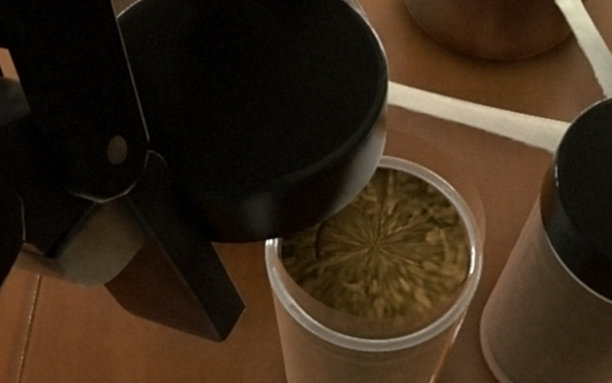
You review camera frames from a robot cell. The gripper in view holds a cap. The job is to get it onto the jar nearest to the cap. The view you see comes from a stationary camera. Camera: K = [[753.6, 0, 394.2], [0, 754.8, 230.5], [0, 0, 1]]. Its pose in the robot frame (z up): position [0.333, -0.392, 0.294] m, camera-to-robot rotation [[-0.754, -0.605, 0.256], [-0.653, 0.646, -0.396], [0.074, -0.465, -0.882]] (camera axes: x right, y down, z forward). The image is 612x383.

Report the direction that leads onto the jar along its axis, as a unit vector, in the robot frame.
[0.00, 0.00, -1.00]

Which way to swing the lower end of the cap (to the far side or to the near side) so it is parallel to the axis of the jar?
Far side

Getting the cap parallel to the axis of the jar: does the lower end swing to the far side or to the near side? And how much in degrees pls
Far side, 5 degrees

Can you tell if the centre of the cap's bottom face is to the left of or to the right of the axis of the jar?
Left

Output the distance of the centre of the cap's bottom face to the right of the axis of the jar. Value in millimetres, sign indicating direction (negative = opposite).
-22

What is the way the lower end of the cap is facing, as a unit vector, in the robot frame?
[-0.07, 0.04, -1.00]

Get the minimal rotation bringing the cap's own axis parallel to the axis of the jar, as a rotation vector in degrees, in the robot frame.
[-3, -4, 0]

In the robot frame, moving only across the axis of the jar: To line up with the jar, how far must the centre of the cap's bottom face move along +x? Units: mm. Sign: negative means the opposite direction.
-20

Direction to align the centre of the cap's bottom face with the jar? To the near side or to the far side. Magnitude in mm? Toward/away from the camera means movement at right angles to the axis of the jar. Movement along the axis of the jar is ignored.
Near side, 6 mm

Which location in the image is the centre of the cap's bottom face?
(247, 125)

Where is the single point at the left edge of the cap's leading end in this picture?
(103, 129)

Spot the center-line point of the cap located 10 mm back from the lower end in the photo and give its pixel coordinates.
(239, 81)

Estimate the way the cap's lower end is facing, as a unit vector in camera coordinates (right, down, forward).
[-0.05, 0.53, 0.84]
